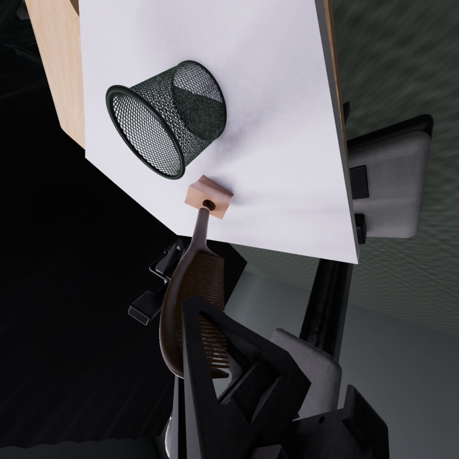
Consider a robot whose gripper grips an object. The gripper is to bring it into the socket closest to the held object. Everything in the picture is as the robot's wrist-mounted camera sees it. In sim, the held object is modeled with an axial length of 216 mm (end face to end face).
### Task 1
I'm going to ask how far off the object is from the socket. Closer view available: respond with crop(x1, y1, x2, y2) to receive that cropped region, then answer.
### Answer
crop(140, 160, 240, 260)
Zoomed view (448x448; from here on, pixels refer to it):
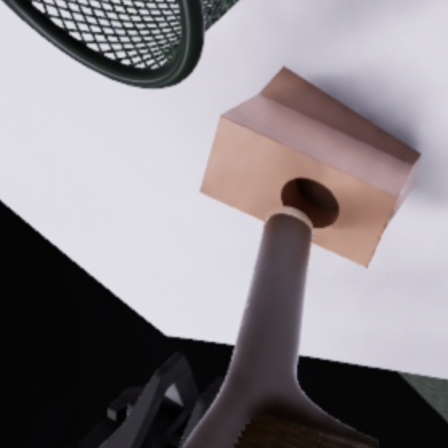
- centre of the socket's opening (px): [310, 203]
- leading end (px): [290, 221]
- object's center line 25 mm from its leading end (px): [284, 251]
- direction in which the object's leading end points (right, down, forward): [-0.06, -0.55, 0.84]
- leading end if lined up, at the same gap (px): [301, 214]
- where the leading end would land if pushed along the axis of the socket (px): [299, 209]
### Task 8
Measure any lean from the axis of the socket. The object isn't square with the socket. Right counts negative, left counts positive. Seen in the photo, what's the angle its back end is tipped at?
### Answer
-12°
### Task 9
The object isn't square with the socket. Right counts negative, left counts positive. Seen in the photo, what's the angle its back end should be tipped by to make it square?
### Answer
12°
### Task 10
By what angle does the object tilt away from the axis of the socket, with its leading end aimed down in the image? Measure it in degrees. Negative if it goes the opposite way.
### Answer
-5
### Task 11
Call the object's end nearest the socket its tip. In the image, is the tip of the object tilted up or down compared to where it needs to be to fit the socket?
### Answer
up
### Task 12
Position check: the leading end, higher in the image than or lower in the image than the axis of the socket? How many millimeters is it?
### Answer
3.0 mm lower
